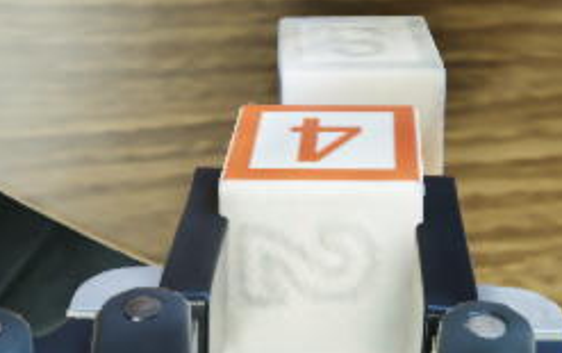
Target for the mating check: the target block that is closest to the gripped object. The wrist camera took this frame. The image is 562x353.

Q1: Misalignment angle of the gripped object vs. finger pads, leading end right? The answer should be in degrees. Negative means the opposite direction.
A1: 0
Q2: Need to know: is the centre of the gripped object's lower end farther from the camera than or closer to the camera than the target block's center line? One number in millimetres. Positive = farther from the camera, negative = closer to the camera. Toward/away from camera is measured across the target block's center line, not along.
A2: 2.9
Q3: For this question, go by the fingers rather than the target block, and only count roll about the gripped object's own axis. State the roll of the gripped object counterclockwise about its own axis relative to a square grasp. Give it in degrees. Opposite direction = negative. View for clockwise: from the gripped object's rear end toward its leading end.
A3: 2
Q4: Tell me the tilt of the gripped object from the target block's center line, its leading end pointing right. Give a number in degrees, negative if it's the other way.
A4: 5
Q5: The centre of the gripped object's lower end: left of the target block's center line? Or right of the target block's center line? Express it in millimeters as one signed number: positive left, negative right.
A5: 7.1
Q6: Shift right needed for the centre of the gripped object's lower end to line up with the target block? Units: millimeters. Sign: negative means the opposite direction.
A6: 7.1
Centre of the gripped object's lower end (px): [328, 185]
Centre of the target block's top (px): [363, 147]
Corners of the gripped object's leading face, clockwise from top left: [240, 99], [417, 103], [412, 268], [242, 264]
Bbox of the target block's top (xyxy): [280, 68, 447, 225]
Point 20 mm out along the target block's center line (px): [374, 198]
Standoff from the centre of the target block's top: 6.3 mm
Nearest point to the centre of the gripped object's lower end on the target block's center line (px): [366, 162]
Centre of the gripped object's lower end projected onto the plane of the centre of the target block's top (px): [325, 170]
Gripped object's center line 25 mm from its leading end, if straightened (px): [337, 258]
